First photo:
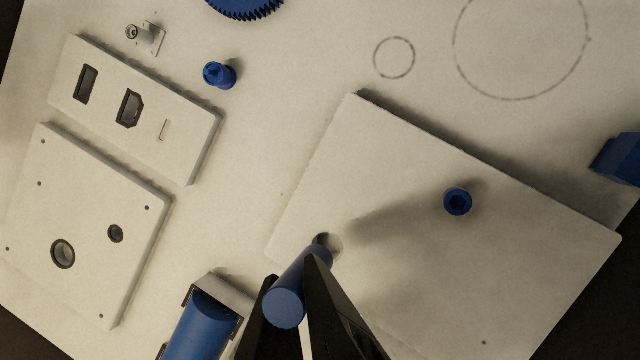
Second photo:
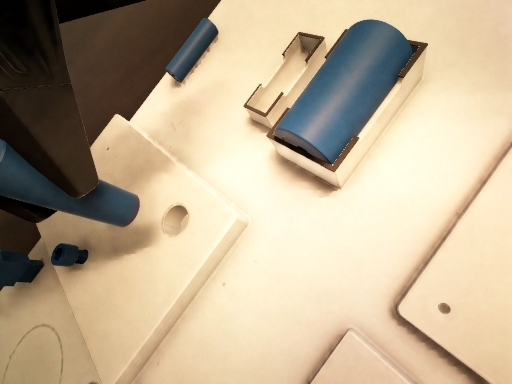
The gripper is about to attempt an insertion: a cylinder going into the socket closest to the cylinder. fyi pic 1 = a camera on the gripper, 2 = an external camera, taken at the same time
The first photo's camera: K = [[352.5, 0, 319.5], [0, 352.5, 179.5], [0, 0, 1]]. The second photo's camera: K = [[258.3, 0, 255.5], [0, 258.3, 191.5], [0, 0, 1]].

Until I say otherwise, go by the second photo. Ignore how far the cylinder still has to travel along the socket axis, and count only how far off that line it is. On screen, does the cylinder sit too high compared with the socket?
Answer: No
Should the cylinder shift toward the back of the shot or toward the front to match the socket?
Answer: Toward the front
